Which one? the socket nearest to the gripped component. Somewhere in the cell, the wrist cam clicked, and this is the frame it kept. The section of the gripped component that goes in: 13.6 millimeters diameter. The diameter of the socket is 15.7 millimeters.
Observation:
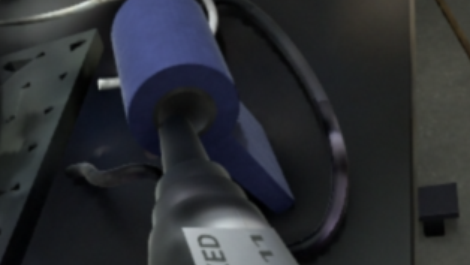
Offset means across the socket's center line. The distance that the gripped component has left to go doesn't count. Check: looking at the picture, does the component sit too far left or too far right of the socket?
Too far left
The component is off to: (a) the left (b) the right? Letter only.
a
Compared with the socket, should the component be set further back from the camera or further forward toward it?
Further forward
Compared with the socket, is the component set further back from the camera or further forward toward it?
Further back
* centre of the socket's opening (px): (184, 115)
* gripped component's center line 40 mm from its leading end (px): (202, 218)
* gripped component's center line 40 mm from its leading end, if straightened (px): (203, 226)
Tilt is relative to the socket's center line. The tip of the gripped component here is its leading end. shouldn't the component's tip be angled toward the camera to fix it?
yes
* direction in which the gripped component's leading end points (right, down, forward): [-0.21, -0.70, 0.69]
